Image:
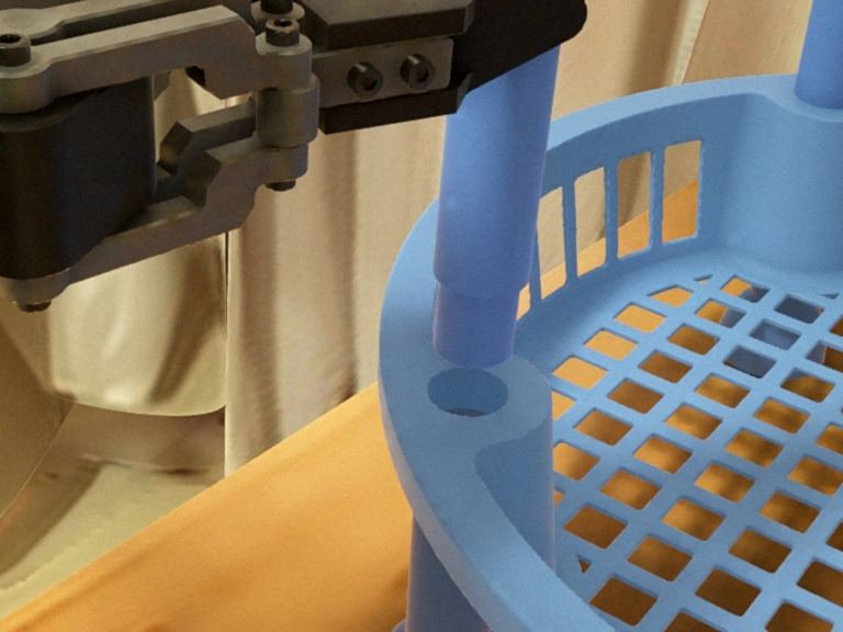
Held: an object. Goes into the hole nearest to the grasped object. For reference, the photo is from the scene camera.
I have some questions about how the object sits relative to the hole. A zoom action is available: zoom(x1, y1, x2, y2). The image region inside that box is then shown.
zoom(230, 40, 680, 490)
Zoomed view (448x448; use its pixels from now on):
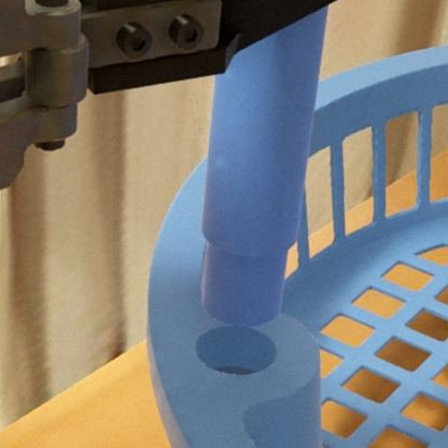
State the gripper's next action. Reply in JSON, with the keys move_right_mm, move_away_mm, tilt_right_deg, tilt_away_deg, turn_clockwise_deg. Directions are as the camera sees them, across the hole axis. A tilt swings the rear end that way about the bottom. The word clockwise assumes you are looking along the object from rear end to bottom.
{"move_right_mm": -0.3, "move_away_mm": 0.2, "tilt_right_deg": -1, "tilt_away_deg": 0, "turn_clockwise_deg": 0}
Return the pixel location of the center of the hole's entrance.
(236, 349)
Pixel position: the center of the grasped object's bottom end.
(241, 306)
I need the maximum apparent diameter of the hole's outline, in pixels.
81 px
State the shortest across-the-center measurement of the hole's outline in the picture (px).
48 px
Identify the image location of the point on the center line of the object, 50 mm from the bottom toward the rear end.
(263, 108)
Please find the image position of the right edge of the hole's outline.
(276, 352)
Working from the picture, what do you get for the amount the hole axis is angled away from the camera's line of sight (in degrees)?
53.4 degrees
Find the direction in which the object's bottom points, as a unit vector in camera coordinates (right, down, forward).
[-0.07, 0.83, 0.55]
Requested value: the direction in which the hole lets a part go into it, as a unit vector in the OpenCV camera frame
[-0.05, 0.83, 0.55]
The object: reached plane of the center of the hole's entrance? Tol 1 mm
No
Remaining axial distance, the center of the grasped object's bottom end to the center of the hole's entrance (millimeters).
12 mm
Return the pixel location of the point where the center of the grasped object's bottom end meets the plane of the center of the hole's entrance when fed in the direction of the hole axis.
(237, 350)
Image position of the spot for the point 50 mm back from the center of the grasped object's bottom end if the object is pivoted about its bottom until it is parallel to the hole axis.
(257, 108)
